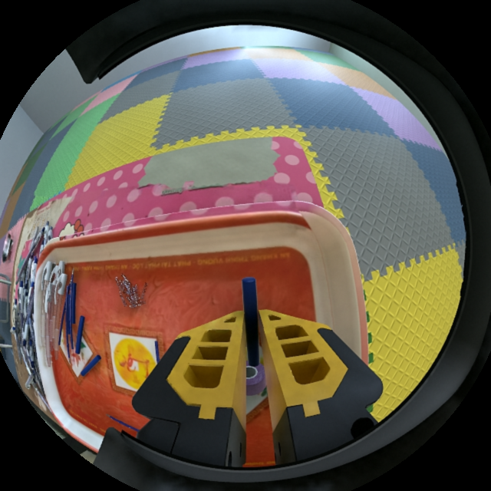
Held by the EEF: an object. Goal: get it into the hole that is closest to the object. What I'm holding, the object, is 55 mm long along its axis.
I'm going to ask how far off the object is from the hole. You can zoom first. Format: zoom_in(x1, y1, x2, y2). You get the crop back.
zoom_in(180, 300, 290, 410)
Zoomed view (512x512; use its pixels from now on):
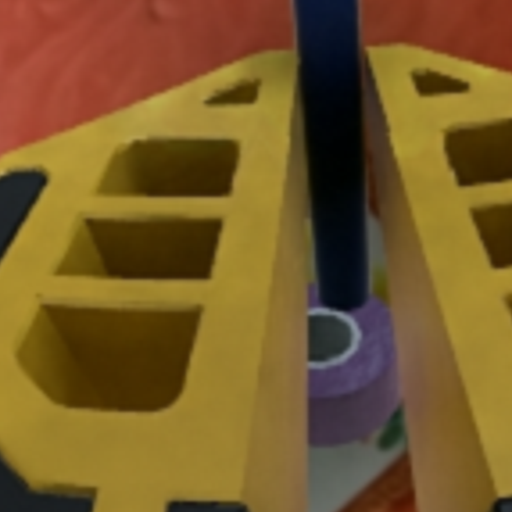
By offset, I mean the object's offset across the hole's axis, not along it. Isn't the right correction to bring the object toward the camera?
No
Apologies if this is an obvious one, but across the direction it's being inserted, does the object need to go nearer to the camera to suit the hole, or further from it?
further
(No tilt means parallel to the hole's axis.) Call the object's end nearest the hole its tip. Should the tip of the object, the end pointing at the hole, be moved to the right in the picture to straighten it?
Yes
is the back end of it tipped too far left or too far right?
right
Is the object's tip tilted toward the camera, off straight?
Yes.
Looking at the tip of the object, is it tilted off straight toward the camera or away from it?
Toward
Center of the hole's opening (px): (319, 337)
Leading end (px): (344, 295)
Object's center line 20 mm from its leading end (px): (336, 180)
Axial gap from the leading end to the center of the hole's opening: 20.9 mm
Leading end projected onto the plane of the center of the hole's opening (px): (353, 383)
